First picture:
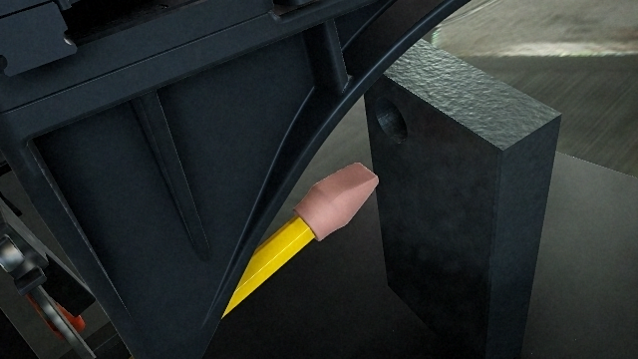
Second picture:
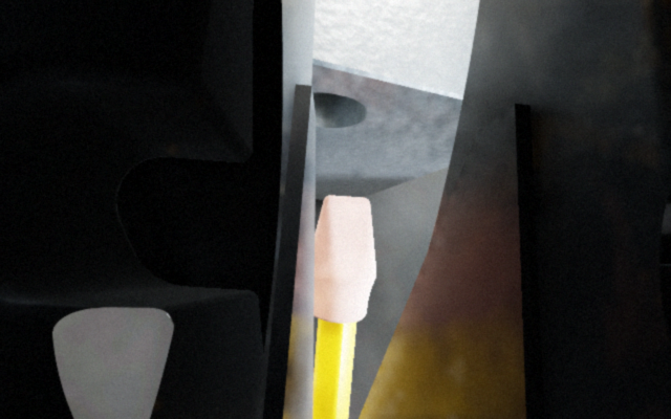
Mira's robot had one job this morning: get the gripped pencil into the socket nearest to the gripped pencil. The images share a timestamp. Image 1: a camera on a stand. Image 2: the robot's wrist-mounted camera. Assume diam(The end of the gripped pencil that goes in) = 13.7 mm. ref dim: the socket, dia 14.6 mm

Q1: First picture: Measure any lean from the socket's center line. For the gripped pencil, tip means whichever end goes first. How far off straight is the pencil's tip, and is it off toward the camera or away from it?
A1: 7°, toward the camera

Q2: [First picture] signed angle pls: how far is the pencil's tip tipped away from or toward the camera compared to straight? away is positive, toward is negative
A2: -7°
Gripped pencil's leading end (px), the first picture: (369, 170)
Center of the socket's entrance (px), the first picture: (390, 120)
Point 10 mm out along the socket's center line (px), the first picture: (362, 136)
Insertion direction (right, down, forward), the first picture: [0.83, -0.47, 0.30]
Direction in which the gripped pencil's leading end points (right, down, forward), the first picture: [0.75, -0.64, 0.19]
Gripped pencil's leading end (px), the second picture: (347, 196)
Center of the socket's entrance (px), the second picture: (326, 112)
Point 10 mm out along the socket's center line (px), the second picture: (322, 167)
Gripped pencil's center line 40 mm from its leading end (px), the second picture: (331, 392)
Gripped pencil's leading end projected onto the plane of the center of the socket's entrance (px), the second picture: (351, 130)
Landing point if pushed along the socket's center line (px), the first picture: (407, 148)

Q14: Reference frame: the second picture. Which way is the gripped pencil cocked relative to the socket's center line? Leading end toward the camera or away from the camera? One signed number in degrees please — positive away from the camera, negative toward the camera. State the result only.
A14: -12
